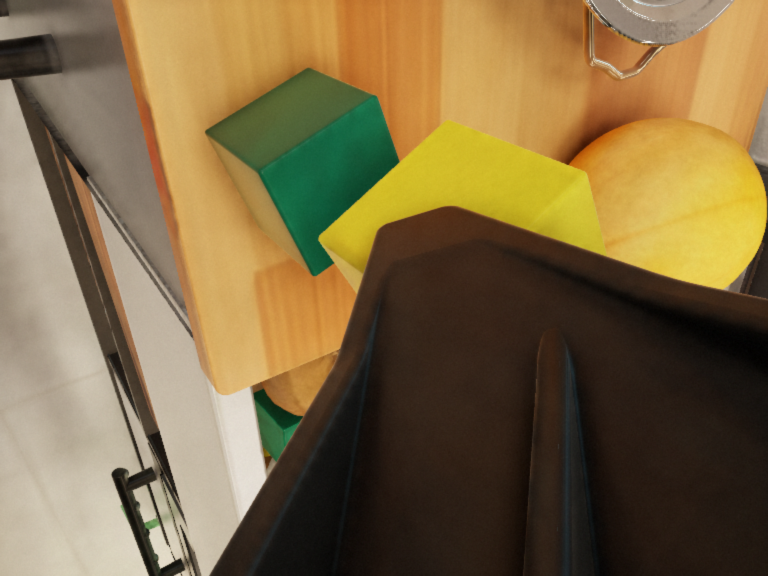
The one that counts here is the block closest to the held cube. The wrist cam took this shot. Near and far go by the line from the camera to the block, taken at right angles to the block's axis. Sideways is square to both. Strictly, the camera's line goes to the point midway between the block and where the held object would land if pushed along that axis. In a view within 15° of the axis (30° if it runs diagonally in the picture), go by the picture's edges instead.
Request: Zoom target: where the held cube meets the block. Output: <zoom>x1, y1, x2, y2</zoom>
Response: <zoom>210, 10, 610, 410</zoom>
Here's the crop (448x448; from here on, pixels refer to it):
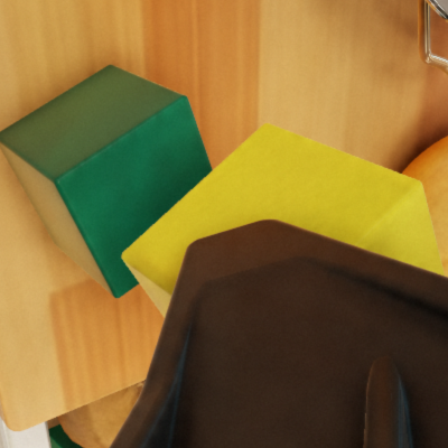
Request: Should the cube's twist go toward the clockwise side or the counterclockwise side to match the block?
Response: clockwise
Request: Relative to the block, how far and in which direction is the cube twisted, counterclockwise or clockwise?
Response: It's twisted 9° counterclockwise.
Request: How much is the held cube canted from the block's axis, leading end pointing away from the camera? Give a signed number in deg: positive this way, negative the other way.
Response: -1
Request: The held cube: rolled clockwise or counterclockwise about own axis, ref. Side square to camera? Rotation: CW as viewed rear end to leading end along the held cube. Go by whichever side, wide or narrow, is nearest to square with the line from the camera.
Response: clockwise
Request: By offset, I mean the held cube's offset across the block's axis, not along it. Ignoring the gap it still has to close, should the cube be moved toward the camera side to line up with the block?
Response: No
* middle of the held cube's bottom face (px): (230, 252)
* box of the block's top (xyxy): [53, 93, 232, 302]
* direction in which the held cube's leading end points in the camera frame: [-0.58, -0.43, 0.69]
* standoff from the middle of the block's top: 28 mm
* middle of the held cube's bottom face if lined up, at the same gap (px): (241, 260)
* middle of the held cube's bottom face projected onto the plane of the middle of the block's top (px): (140, 194)
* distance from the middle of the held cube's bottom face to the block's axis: 3 mm
